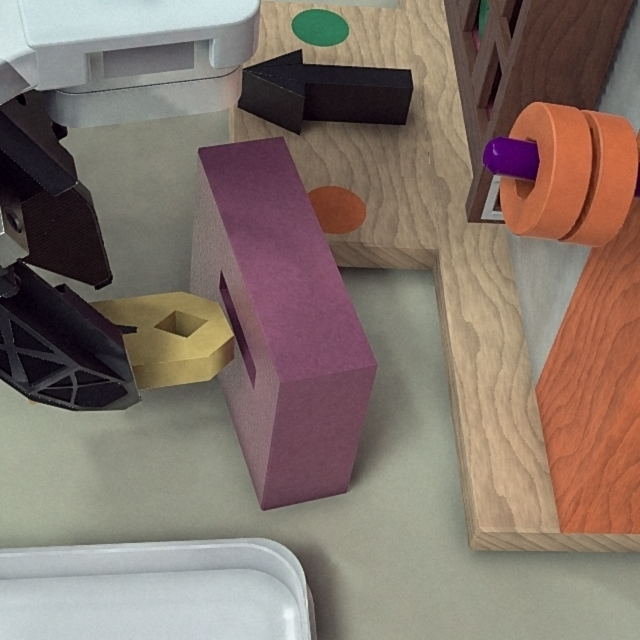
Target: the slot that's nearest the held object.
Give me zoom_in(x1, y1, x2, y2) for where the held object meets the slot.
zoom_in(80, 210, 310, 440)
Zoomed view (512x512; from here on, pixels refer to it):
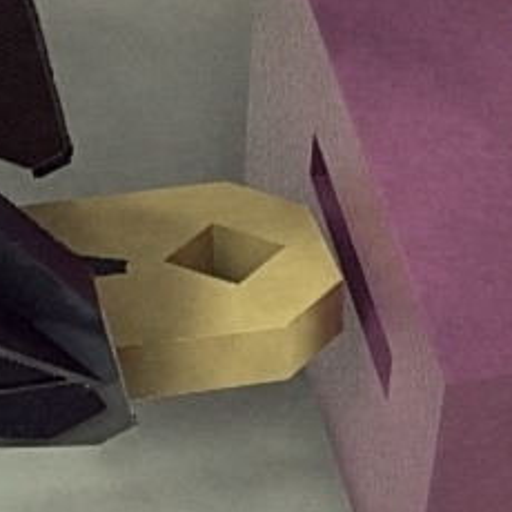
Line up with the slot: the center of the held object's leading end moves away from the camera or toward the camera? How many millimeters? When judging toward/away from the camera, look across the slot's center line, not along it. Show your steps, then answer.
Leading end at [327, 268], slot at [349, 263]
Gap along the axis ≈ 2.9 mm
Pushed straight in, it lands at [349, 264]
Its miss has a component of 0.3 px away from the camera
Scale that way ≈ 1.68 px/mm
Offset = 0.3 / 1.68 = 0.2 mm
Answer: 0.2 mm toward
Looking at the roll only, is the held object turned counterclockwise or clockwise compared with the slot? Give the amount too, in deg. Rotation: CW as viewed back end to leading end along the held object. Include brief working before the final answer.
Across its leading end, its midline runs from [326, 240] to [327, 295]
Matched to the slot, that would run from [329, 248] to [324, 287]
So it's rolled about 21° counterclockwise
Answer: 21° counterclockwise
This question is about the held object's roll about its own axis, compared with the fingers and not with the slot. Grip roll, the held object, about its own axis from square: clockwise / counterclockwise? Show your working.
Across its leading end, its midline runs from [326, 240] to [327, 295]
Square in the fingers, that would run from [329, 248] to [324, 287]
So it's rolled about 21° counterclockwise
Answer: counterclockwise
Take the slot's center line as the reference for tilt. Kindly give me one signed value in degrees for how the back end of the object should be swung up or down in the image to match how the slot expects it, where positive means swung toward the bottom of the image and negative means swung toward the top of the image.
+3°
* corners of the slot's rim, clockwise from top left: [313, 129], [392, 357], [387, 402], [309, 175]
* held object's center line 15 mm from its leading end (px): [209, 282]
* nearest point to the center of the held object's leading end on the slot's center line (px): [327, 267]
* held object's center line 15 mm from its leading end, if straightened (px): [210, 288]
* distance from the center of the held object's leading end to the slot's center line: 0.2 mm
